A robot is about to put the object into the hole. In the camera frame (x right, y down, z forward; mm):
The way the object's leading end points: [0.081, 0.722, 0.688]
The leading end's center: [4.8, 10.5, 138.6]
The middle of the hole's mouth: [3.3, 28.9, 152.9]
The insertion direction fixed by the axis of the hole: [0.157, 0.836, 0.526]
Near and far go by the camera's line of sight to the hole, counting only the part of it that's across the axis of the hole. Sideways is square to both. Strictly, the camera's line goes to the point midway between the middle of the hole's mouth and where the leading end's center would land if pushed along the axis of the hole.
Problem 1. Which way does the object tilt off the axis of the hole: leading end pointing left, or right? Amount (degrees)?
3 deg left

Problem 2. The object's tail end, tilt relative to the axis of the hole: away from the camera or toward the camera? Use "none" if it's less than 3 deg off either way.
Toward

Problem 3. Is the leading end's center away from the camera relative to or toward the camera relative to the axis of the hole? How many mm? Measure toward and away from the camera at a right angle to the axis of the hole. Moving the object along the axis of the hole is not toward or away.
2.8 mm toward

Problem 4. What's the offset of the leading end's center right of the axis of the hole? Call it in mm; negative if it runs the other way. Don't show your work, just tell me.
4.9
